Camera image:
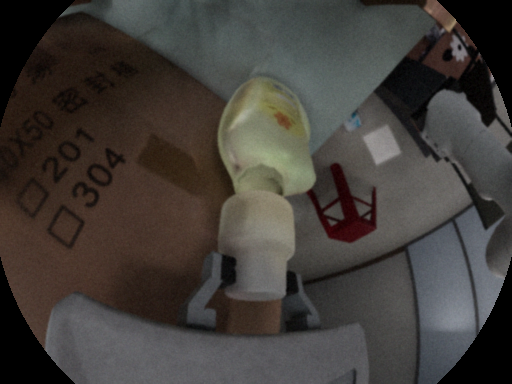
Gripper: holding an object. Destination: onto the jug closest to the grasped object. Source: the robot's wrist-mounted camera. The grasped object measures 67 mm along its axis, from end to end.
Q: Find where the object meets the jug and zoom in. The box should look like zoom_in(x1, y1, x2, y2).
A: zoom_in(140, 120, 380, 360)
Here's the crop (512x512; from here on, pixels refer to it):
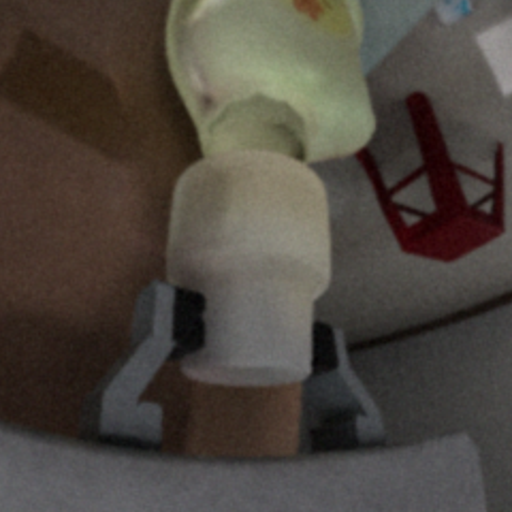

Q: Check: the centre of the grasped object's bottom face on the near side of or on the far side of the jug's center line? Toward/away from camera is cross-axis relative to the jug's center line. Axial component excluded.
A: Near side

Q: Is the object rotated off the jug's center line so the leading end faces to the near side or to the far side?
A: Far side

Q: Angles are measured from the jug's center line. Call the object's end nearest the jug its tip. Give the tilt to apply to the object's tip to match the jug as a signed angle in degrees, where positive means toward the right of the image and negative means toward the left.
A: +4°

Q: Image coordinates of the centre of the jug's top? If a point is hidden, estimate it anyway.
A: (254, 154)

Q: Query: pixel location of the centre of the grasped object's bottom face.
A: (249, 199)

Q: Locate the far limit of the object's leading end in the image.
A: (246, 237)

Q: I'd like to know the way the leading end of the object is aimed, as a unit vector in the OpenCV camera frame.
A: [0.02, -0.73, 0.68]

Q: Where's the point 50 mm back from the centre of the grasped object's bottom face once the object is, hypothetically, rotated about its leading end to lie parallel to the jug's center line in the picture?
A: (236, 327)

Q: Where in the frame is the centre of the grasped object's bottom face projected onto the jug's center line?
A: (247, 222)

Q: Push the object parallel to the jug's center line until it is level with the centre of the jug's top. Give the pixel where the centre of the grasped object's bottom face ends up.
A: (257, 127)
